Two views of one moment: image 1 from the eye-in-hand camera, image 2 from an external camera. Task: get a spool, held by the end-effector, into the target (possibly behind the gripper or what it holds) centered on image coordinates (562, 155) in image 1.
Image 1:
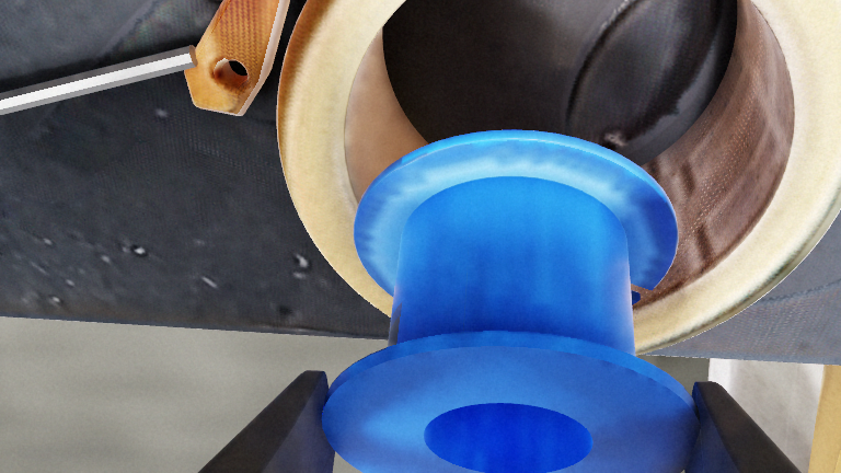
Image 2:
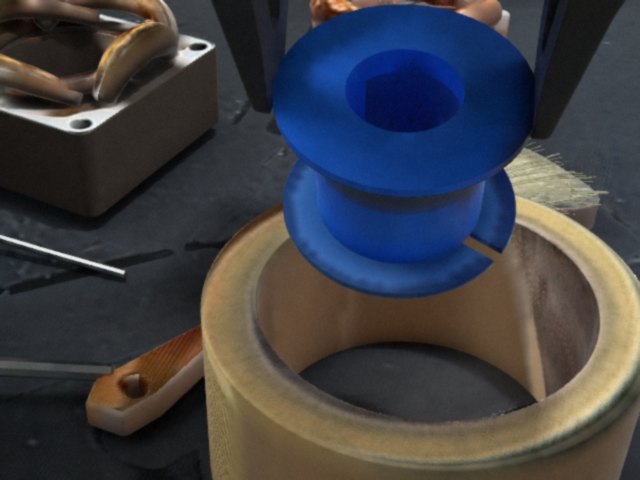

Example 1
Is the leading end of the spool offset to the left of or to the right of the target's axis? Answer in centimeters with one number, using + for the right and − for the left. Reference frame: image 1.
-0.85

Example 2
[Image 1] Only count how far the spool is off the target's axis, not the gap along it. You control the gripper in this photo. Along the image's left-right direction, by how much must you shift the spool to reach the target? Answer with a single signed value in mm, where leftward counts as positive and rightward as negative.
-8.5 mm

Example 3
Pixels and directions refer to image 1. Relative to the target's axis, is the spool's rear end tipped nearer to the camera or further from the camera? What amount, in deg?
17 degrees further

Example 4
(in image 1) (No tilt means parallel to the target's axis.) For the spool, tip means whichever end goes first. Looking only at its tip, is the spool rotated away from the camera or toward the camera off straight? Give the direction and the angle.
Toward the camera, 17°

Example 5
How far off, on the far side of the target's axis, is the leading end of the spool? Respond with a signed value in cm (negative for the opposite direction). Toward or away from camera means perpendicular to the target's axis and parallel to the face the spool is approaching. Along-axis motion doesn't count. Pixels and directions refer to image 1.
+0.06

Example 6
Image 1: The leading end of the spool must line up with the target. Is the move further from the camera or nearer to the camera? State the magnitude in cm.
0.06 cm nearer
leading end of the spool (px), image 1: [512, 240]
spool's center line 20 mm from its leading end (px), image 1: [510, 350]
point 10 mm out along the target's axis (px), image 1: [564, 185]
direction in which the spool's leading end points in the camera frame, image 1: [0.08, -0.79, 0.60]
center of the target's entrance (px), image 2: [427, 295]
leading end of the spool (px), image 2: [398, 203]
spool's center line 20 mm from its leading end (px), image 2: [402, 140]
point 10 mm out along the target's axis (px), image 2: [431, 260]
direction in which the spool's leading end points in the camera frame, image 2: [0.03, 0.61, 0.79]
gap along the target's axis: 2.48 cm
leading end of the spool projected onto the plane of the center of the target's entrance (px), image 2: [391, 292]
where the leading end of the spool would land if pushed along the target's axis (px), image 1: [514, 159]

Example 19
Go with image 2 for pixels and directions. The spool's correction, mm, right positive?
8.5 mm
